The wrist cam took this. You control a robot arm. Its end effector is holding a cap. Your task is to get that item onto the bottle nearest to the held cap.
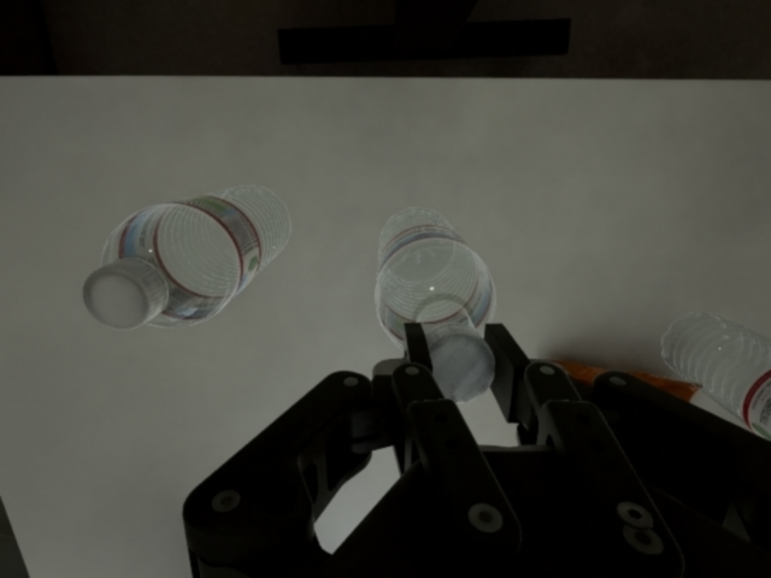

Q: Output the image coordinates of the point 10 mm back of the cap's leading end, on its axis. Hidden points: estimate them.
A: (456, 365)
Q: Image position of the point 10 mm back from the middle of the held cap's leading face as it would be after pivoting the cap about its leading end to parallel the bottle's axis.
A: (456, 368)
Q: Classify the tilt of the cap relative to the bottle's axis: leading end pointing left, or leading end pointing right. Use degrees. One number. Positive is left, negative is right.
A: +3.9
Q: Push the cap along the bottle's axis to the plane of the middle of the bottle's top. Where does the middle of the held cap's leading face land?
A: (444, 331)
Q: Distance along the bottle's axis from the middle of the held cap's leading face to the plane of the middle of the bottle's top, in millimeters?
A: 25 mm
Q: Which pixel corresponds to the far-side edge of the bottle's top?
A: (452, 352)
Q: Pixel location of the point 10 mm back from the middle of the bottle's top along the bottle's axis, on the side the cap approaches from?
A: (446, 334)
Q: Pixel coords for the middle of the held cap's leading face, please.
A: (452, 356)
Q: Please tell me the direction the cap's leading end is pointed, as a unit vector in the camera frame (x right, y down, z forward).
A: [-0.02, -0.17, 0.99]
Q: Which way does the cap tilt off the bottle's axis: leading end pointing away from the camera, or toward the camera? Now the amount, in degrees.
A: away, 7.7°
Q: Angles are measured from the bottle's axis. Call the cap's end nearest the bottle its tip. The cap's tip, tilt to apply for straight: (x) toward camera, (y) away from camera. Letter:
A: x
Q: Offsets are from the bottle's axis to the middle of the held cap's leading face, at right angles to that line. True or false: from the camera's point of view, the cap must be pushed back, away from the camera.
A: False
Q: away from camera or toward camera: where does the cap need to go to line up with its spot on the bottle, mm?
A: toward camera, 3 mm
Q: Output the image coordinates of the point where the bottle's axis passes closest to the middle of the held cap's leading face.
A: (451, 349)
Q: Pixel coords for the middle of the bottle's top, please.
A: (443, 324)
